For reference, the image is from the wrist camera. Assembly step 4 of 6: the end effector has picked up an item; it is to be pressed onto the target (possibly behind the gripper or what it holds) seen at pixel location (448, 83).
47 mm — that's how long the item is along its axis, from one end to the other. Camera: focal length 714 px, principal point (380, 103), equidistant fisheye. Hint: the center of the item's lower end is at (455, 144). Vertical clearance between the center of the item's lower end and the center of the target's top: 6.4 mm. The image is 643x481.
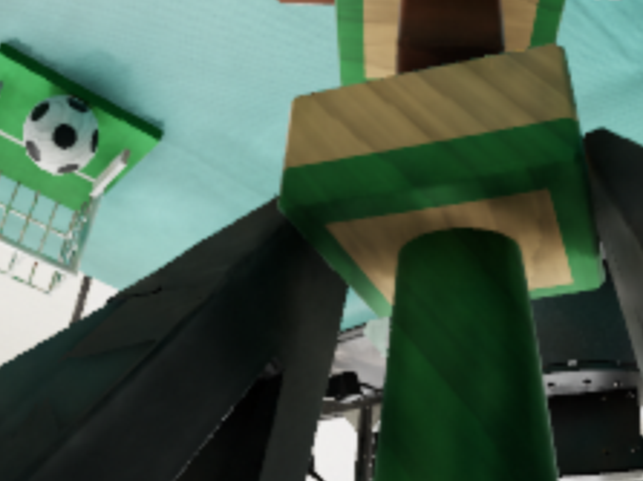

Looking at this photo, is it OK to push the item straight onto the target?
No. Swing the item's rear end 2 deg to the left and 2 deg toward the viewer, pivoting on its leading end. Twist it 18 deg clockwise, as seen from its rear end. Move the item 0.9 mm to the left and 4.2 mm toward the viewer. Then push it straight on.
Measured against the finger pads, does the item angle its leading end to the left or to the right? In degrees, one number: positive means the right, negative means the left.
0
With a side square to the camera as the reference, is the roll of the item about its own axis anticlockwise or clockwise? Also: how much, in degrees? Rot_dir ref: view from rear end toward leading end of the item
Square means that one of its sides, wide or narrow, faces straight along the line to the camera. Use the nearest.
Anticlockwise, 13 deg
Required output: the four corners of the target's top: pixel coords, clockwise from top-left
(398, 45), (504, 50), (492, 118), (397, 113)
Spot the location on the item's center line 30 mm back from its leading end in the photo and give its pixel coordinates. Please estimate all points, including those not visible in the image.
(463, 377)
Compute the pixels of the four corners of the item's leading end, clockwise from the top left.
(287, 91), (562, 34), (591, 186), (377, 221)
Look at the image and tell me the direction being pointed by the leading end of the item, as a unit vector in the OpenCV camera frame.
[0.02, -0.78, 0.63]
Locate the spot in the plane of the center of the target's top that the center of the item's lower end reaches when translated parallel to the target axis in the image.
(455, 105)
